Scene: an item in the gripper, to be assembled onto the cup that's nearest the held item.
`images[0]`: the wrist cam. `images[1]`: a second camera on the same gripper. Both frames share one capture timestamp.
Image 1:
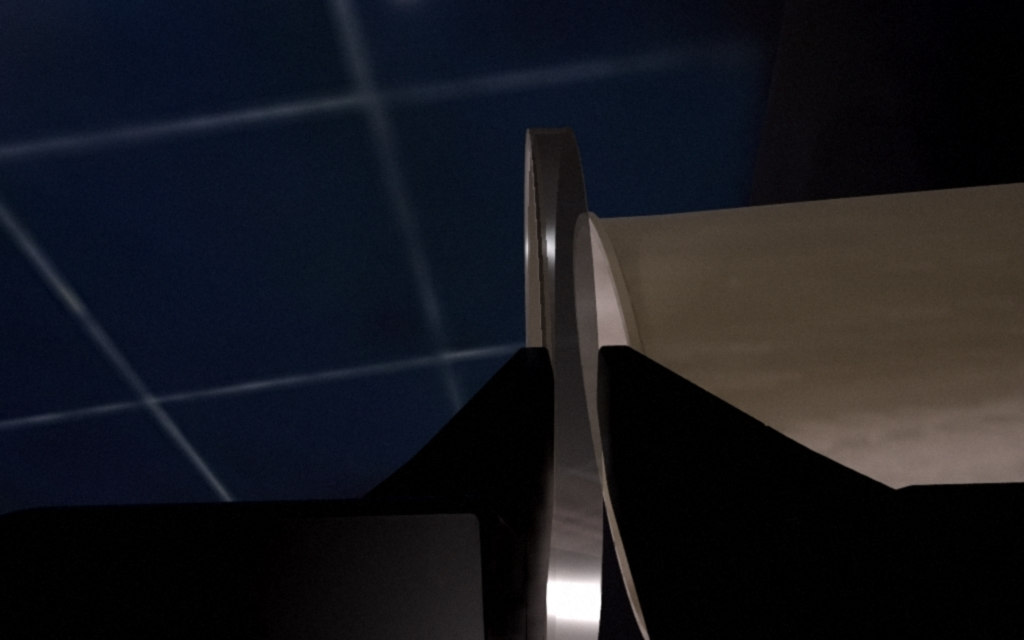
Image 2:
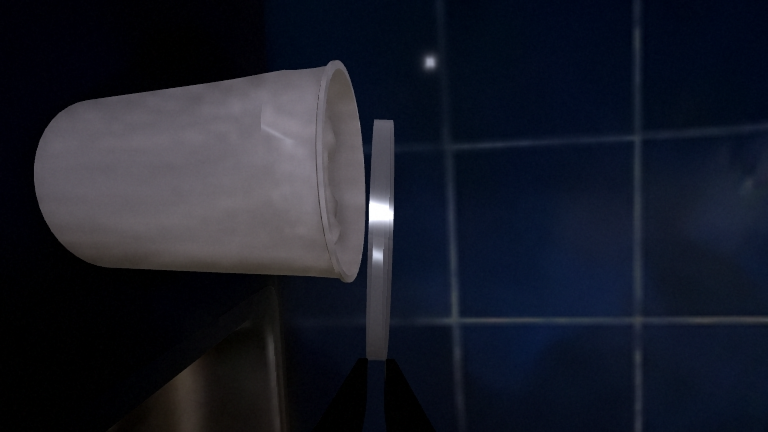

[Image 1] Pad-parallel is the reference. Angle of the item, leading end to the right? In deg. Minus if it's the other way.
90

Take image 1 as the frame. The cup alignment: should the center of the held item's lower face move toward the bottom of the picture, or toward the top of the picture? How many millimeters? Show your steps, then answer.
Leading end at [570, 391], cup at [610, 424]
Gap along the axis ≈ 11.5 mm
Pushed straight on, it lands at [621, 384]
Its miss has a component of 37.9 px toward the top of the picture
Scale that way ≈ 4.14 px/mm
Offset = 37.9 / 4.14 = 9.2 mm
So: down, 9.2 mm

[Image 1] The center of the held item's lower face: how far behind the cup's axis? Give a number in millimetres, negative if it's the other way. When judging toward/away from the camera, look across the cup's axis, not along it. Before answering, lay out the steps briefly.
Image 1: leading end at [570, 391], cup at [610, 424]
Image 2: leading end at [371, 237], cup at [349, 174]
Let g be the gap along the axis, d the offset away from image 1's camera, and s the offset downward in image 1
s ≈ -9.2 mm
In image 1 it looks 7.5 mm out along the axis: 0.99 g + 0.12 d = 7.5
In image 2 it looks 31.7 mm across the axis (down is positive): -0.81 d - 0.59 s = 31.7
Solving: g = 11.5 mm, d = -32.4 mm
So: -32.4
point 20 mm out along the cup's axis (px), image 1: [535, 436]
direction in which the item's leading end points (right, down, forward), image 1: [1.00, -0.03, 0.00]
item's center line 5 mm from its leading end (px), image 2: [381, 237]
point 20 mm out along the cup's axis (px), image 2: [387, 173]
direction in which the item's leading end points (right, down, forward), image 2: [-1.00, -0.03, -0.01]
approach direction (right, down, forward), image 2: [-1.00, 0.03, 0.09]
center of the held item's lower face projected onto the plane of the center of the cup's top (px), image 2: [349, 238]

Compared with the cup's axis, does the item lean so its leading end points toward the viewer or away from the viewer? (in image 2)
toward

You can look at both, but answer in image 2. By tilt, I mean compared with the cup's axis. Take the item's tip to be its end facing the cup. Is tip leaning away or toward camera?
toward
